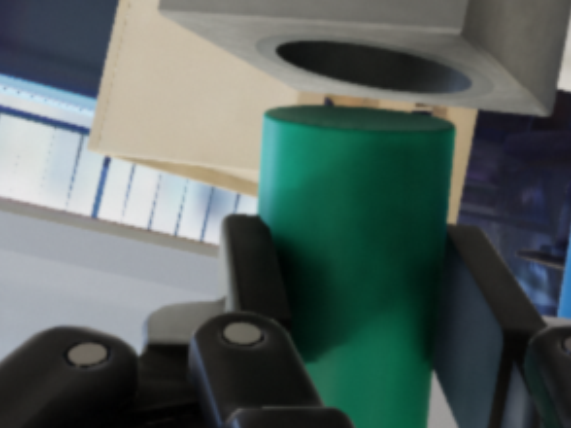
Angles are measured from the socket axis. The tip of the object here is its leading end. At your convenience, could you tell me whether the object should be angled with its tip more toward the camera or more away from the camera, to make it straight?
Away
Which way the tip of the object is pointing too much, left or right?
It points too much to the left.
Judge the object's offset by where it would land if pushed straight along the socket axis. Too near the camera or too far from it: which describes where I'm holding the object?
Too near the camera.
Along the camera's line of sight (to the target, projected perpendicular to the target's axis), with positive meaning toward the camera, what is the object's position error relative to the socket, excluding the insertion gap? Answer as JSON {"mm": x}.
{"mm": 2}
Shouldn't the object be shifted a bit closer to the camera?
No
